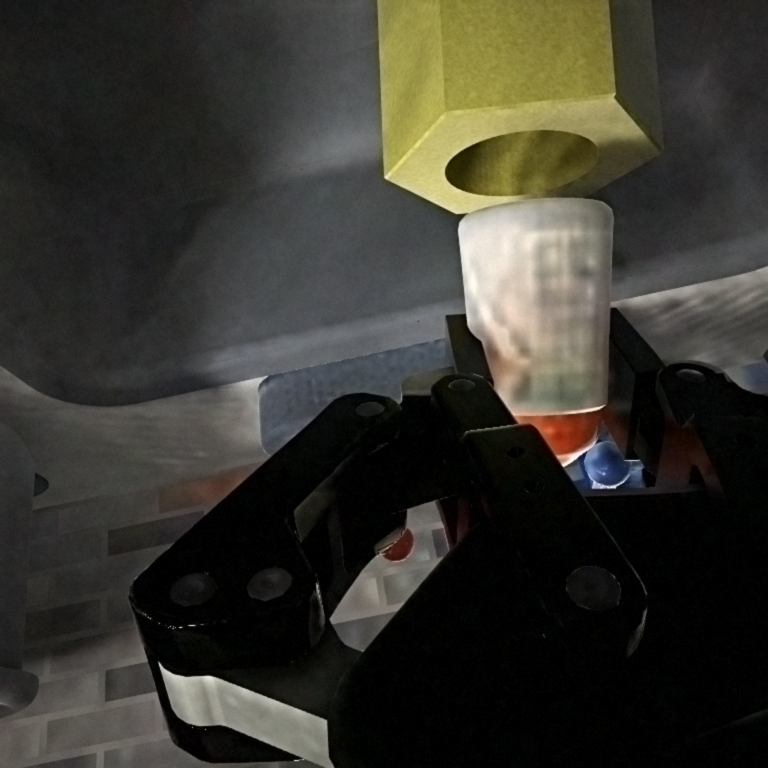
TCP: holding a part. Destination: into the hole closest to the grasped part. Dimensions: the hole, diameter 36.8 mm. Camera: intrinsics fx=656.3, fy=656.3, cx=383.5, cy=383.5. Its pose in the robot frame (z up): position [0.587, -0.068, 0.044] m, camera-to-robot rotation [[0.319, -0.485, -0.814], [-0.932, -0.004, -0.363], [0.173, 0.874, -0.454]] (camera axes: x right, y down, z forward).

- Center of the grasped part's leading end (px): [533, 211]
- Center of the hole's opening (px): [520, 166]
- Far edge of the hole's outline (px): [522, 194]
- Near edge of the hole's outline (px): [517, 131]
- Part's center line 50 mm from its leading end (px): [540, 424]
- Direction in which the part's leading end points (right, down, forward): [-0.05, -1.00, -0.07]
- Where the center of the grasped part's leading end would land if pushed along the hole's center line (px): [529, 155]

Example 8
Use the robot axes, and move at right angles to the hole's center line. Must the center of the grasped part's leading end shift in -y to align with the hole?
Yes

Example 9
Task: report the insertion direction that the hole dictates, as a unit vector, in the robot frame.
[0.39, 0.00, -0.92]

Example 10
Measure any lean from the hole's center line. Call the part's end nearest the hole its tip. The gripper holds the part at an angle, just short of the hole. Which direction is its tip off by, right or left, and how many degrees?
Right, 2 degrees

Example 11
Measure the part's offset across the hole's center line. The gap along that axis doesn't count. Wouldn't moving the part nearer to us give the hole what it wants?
No

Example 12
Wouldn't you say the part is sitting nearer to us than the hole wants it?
Yes

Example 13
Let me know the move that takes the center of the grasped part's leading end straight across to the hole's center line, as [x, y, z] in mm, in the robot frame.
[-5.7, -1.4, -2.4]

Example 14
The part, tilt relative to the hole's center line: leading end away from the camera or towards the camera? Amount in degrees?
Towards, 10 degrees

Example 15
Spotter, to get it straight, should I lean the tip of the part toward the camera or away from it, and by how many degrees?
Away from the camera, 10°
